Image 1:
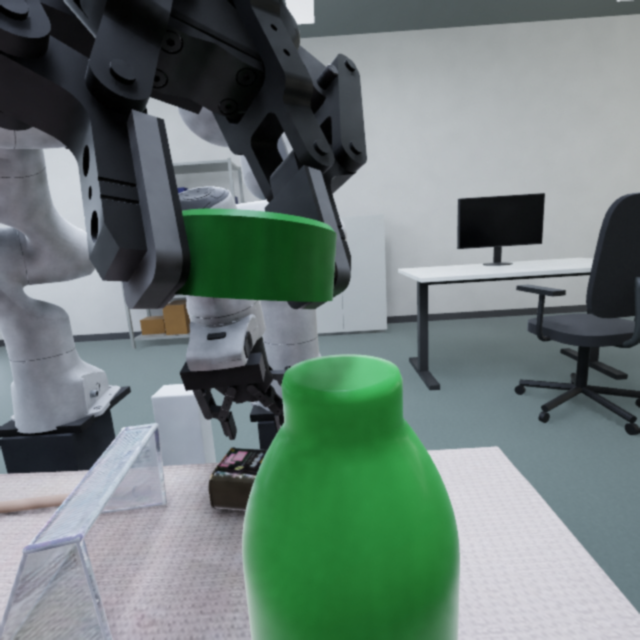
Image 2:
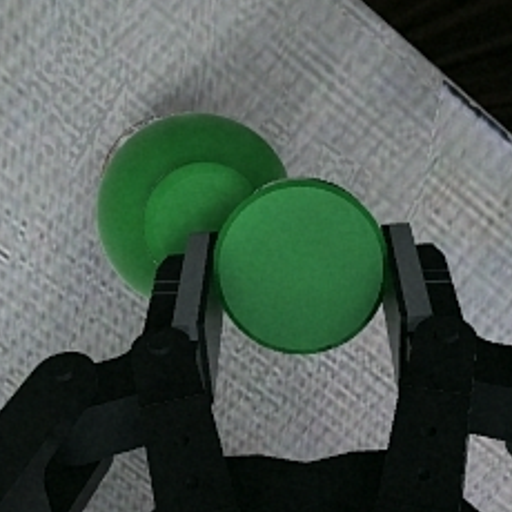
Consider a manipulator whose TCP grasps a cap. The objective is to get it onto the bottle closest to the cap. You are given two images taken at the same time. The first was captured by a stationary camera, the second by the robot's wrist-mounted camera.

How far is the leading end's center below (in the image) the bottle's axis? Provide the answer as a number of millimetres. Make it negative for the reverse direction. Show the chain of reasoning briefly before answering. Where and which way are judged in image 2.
Leading end at (300, 258), bottle at (205, 223)
Gap along the axis ≈ 24.3 mm
Pushed straight on, it lands at (286, 247)
Its miss has a component of 24.4 px down in the image
Scale that way ≈ 3.68 px/mm
Offset = 24.4 / 3.68 = 6.6 mm
Answer: 6.6
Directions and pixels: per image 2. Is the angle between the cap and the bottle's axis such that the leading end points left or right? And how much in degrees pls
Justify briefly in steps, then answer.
Leading end at (300, 258)
10 mm back along its center line: (300, 263)
If it were straight, that would be at (307, 263)
The difference has a component of 7.0 px left
At about 4.22 px/mm, that's 7.0 / 4.22 = 1.7 mm
Its tail end leans asin(1.7 / 10) = 10° that way, so its leading end points right
Answer: right, 10°
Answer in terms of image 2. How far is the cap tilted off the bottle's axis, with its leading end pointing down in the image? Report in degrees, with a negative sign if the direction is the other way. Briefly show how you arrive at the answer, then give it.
Leading end at (300, 258)
10 mm back along its center line: (300, 263)
If it were straight, that would be at (307, 263)
The difference has a component of 0.5 px down in the image
At about 4.26 px/mm, that's 0.5 / 4.26 = 0.1 mm
Its tail end leans asin(0.1 / 10) = 1° that way, so its leading end points up in the image
Answer: -1
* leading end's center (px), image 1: (252, 295)
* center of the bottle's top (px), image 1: (341, 371)
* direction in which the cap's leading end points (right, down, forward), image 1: [-0.06, 0.99, 0.10]
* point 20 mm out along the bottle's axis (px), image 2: (209, 230)
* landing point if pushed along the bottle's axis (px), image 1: (261, 387)
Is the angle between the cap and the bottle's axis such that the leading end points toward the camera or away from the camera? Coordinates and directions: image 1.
toward
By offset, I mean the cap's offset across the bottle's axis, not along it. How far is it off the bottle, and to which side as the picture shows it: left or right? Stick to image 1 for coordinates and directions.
21.8 mm to the left
